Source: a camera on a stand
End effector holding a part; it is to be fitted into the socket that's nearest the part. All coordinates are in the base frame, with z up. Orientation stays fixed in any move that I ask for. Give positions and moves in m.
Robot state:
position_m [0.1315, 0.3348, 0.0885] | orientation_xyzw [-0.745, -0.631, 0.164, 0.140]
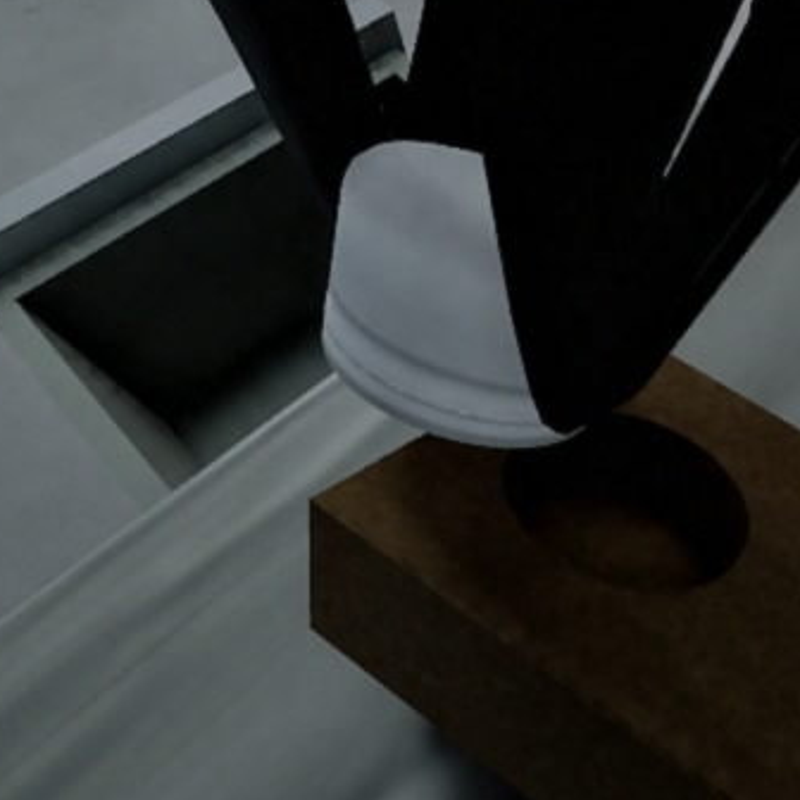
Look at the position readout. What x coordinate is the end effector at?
0.1315
